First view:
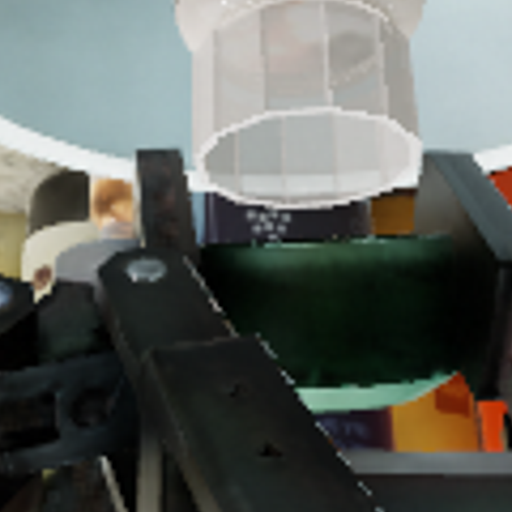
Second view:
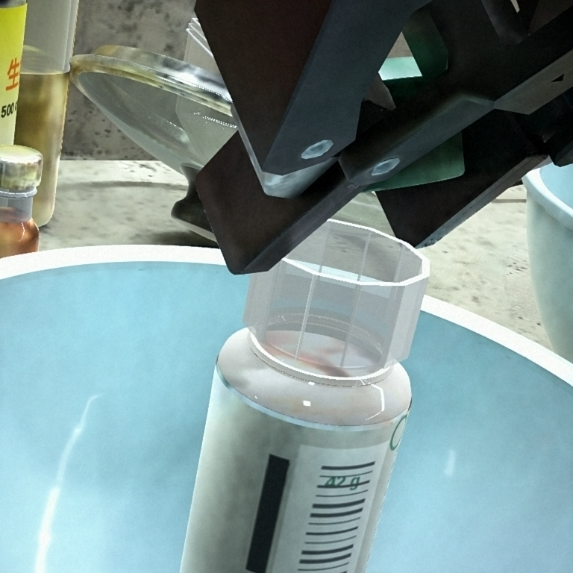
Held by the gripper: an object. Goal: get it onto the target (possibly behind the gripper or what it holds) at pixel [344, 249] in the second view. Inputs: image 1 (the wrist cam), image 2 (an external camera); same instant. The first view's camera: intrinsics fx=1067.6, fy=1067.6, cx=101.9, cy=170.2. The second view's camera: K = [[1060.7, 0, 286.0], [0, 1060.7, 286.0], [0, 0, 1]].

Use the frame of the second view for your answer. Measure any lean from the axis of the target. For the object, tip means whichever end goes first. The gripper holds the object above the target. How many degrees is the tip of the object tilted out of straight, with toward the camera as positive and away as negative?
+12°

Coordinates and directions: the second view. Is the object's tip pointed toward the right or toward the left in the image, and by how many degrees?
Toward the right, 19°
